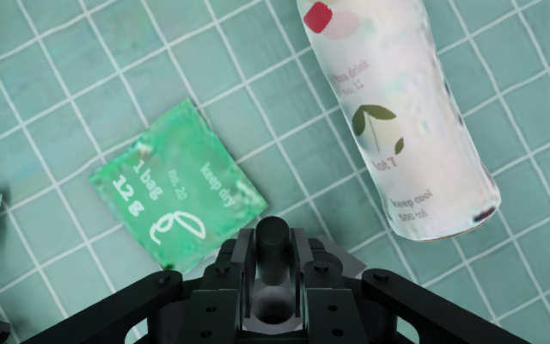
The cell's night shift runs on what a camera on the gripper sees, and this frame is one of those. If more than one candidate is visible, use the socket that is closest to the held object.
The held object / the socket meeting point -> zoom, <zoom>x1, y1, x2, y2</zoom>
<zoom>190, 154, 380, 344</zoom>
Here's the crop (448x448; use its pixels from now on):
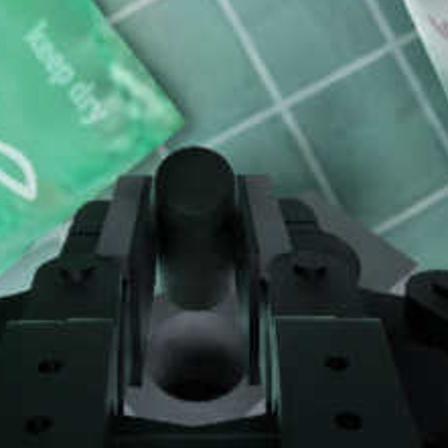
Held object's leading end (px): (196, 273)
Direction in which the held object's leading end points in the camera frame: [0.00, 0.61, 0.79]

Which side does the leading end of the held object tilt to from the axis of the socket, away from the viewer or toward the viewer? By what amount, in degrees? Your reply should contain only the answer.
Away, 18.9°
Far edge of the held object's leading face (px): (195, 237)
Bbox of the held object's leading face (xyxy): [158, 237, 234, 311]
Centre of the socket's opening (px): (197, 353)
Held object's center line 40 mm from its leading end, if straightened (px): (194, 126)
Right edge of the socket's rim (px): (249, 353)
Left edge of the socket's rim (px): (144, 354)
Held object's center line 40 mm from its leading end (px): (194, 184)
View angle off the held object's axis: 21.7°

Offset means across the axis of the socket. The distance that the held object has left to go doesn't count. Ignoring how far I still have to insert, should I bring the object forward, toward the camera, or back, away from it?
I should bring it forward.

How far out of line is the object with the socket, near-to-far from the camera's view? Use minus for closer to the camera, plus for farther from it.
+10 mm
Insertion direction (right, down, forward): [0.00, 0.83, 0.55]
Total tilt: 18.9°
